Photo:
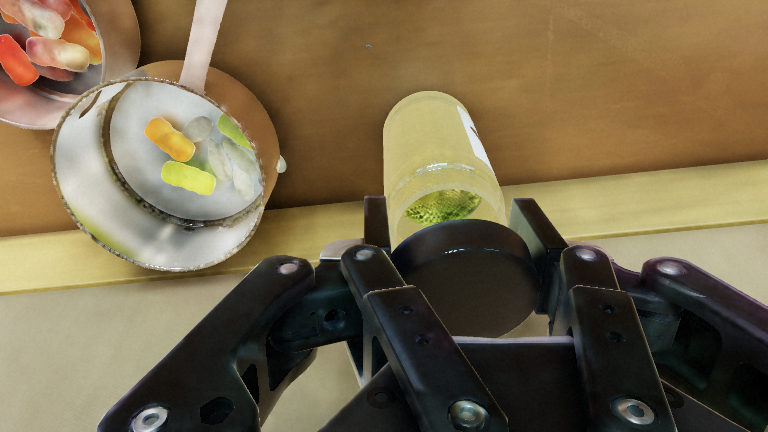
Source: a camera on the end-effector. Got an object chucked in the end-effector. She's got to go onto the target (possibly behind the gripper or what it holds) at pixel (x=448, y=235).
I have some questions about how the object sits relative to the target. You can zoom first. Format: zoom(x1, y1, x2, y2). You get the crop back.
zoom(320, 140, 570, 390)
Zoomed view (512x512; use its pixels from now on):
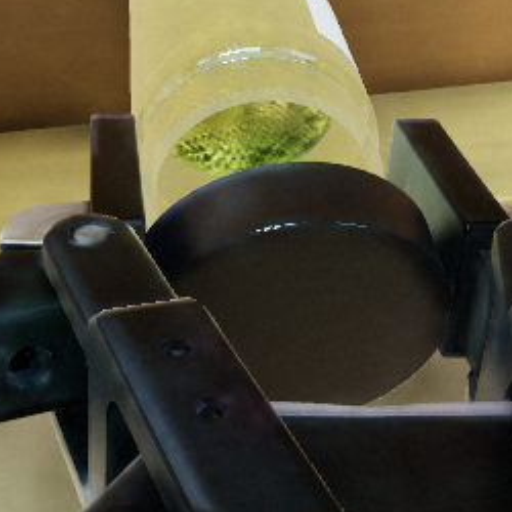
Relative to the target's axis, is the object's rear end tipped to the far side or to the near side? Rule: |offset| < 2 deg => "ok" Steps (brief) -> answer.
If it were straight, the object would be seen about 39° from end-on
It's seen about 50° from end-on
Its rear end leans 50 - 39 = 11° to the far side, so its leading end points to the near side
=> Far side
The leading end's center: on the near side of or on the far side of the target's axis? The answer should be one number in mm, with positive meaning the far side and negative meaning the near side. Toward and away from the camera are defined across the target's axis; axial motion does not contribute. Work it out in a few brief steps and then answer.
Leading end at [280, 270], target at [262, 195]
Gap along the axis ≈ 15.6 mm
Pushed straight on, it lands at [267, 210]
Its miss has a component of 14.9 px to the far side
Scale that way ≈ 5.15 px/mm
Offset = 14.9 / 5.15 = 2.9 mm
=> 2.9
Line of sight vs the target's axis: 35 deg
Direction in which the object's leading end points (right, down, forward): [-0.06, -0.67, 0.74]
